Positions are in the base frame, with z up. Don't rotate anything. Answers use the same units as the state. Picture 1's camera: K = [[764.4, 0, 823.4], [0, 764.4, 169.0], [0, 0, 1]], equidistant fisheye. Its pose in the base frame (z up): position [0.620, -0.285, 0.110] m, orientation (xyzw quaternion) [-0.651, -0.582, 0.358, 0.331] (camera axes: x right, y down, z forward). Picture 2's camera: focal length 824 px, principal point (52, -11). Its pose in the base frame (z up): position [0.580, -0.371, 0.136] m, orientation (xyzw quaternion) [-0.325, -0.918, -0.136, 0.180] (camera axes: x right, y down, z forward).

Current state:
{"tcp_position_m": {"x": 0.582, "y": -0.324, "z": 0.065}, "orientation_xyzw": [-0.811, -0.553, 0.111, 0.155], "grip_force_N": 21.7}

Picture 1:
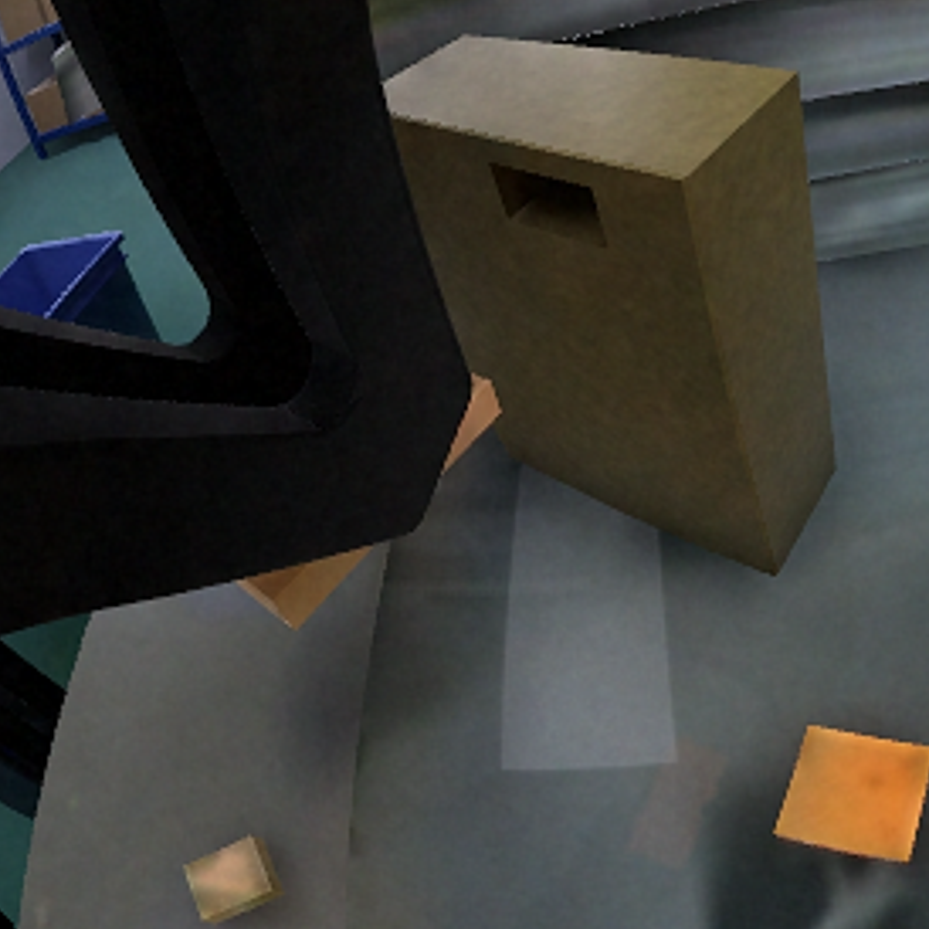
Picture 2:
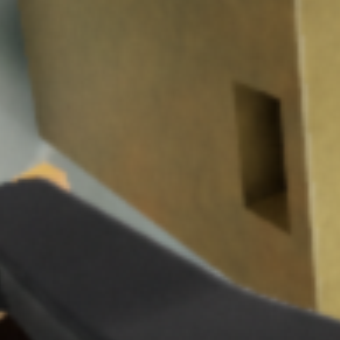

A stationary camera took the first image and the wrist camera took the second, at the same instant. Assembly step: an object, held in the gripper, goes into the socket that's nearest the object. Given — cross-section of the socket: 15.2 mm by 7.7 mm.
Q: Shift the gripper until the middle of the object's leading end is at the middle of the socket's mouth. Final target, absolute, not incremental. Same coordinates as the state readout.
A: {"x": 0.563, "y": -0.316, "z": 0.071}
